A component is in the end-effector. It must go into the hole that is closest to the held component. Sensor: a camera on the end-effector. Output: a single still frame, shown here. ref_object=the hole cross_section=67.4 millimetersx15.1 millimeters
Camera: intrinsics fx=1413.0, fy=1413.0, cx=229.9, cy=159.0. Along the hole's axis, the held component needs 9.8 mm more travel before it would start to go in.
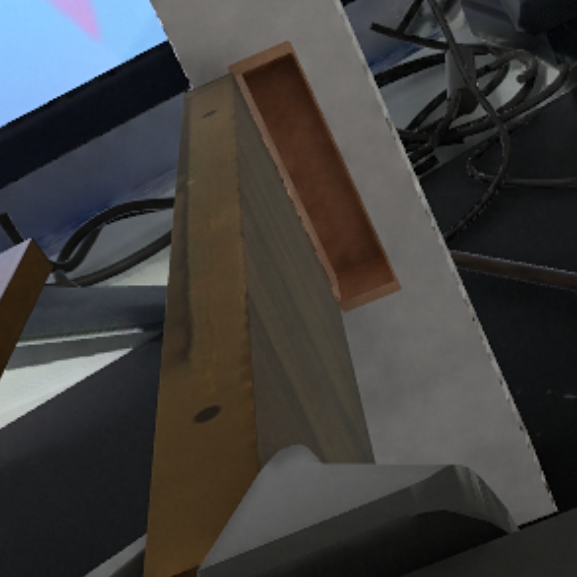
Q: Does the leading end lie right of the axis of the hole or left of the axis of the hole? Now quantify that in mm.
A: Left, 14 mm

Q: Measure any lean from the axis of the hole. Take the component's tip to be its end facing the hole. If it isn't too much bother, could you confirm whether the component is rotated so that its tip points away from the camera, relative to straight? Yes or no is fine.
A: Yes

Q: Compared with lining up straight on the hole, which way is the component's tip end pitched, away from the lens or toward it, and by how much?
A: Away from the lens, 6°

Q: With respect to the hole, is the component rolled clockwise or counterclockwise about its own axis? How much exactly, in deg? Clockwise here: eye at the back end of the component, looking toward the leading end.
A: 0°
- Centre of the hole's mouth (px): (317, 181)
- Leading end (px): (262, 202)
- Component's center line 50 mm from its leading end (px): (271, 275)
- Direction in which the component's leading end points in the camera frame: [-0.01, -0.28, 0.96]
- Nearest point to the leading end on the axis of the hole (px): (320, 197)
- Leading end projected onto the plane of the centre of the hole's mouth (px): (261, 186)
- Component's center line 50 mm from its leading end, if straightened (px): (272, 296)
